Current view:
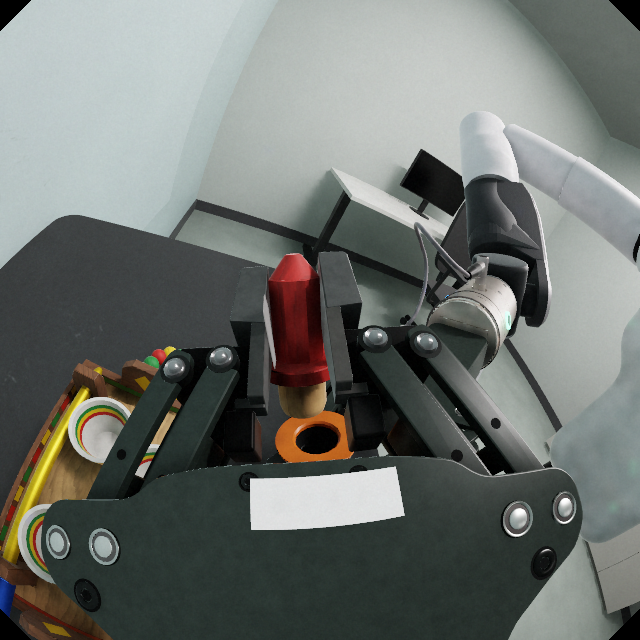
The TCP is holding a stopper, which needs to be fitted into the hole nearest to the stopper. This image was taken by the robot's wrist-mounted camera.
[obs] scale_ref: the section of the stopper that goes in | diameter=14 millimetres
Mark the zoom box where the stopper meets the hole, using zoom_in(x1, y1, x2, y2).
zoom_in(180, 210, 440, 470)
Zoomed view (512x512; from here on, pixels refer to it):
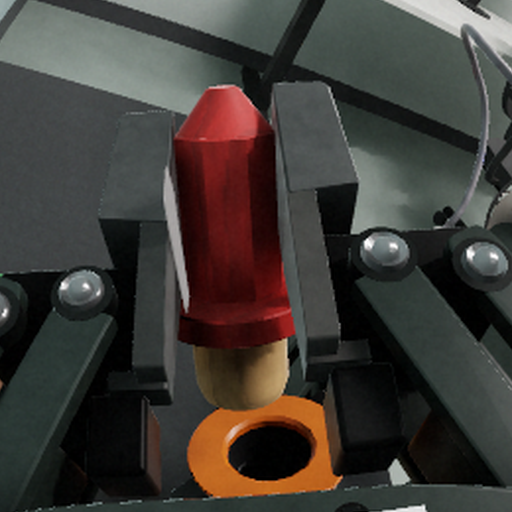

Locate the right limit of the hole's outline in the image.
(313,441)

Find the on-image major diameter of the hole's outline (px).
89 px

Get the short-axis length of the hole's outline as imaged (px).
61 px

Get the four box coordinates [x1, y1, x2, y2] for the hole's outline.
[224, 417, 312, 478]

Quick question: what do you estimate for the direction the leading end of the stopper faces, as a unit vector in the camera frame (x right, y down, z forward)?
[0.04, 0.95, 0.29]

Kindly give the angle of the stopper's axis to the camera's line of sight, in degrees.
56°

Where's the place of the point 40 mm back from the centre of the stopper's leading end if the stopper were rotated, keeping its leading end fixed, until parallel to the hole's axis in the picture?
(217,134)

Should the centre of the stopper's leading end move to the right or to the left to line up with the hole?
right

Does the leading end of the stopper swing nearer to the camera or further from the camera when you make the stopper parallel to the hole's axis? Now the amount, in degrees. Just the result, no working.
further, 6°

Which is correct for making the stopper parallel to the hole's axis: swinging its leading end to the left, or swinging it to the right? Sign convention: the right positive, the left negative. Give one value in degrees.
1
